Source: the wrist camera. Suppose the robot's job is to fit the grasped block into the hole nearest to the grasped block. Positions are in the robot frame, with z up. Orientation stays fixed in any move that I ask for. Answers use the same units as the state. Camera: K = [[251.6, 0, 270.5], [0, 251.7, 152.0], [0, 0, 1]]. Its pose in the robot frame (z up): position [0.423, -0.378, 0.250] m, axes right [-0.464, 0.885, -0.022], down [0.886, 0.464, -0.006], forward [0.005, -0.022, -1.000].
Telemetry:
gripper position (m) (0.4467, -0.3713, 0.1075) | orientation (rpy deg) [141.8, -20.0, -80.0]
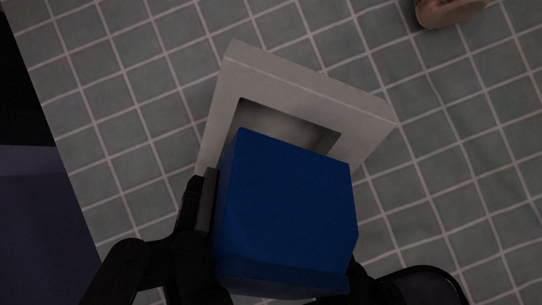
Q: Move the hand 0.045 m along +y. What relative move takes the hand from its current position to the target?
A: (0.0000, 0.0450, 0.0000)
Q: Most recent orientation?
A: [141.8, -20.0, -80.0]
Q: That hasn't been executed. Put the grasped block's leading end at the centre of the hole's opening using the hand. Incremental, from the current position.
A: (-0.0107, -0.0052, -0.0197)
